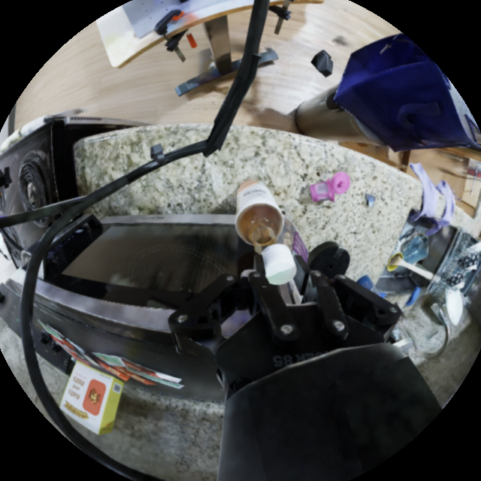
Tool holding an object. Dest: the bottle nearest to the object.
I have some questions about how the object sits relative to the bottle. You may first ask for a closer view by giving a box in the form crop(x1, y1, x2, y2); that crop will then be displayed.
crop(230, 220, 330, 320)
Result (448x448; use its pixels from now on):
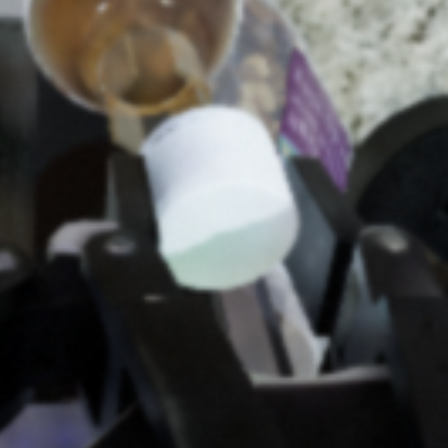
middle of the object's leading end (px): x=205, y=163
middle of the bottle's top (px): x=160, y=115
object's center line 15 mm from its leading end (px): x=213, y=210
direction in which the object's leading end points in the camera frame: [0.04, -0.56, 0.83]
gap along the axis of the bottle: 16.2 mm
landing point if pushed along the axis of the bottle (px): x=193, y=124
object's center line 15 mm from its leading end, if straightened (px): x=217, y=205

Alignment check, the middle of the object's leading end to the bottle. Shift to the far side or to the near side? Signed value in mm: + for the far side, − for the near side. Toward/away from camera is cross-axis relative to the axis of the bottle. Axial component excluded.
-4.7

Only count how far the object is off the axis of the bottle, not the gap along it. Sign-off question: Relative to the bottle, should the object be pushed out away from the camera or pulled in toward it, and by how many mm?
In toward the camera, 4.7 mm

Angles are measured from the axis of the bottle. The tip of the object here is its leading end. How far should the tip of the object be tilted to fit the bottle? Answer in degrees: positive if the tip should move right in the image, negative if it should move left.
-4°

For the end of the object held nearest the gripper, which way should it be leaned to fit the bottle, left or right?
right

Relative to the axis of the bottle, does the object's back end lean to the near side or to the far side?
far side
